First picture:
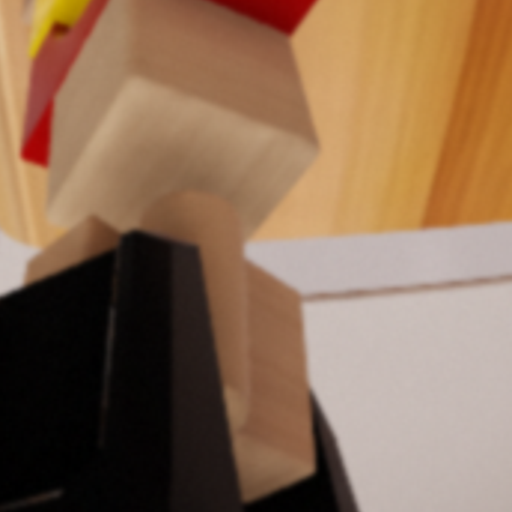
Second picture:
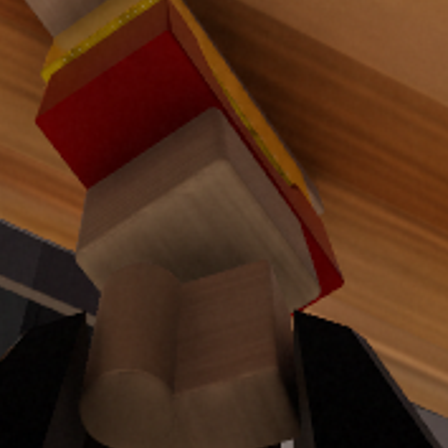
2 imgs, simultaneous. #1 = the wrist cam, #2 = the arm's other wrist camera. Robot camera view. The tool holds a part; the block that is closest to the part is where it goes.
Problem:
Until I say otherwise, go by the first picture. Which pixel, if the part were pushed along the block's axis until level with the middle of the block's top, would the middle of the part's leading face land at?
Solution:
(160, 193)
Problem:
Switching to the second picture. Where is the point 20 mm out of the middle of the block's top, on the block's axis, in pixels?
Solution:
(203, 345)
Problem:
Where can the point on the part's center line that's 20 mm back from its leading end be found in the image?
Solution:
(190, 430)
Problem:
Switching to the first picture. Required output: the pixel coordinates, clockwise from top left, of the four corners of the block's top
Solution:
(130, 80), (326, 154), (220, 280), (41, 225)
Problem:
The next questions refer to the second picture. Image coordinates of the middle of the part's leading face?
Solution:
(193, 340)
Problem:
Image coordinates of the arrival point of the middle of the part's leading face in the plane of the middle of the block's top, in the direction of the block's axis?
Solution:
(191, 292)
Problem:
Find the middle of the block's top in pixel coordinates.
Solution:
(198, 278)
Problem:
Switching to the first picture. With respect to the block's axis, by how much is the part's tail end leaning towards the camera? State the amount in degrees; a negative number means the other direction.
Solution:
+1
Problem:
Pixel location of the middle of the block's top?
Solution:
(180, 192)
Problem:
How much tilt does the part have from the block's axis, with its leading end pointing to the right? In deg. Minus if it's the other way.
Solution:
+5
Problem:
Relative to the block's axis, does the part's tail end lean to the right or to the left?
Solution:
left
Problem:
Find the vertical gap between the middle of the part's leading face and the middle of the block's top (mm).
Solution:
14.7 mm
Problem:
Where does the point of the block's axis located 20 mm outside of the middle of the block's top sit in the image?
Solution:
(189, 309)
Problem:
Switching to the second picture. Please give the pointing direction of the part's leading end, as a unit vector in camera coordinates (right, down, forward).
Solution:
[0.04, -0.42, 0.91]
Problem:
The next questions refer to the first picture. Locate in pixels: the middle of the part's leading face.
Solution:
(165, 276)
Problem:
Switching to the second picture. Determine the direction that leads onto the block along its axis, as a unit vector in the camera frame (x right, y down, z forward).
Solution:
[-0.01, -0.36, 0.93]
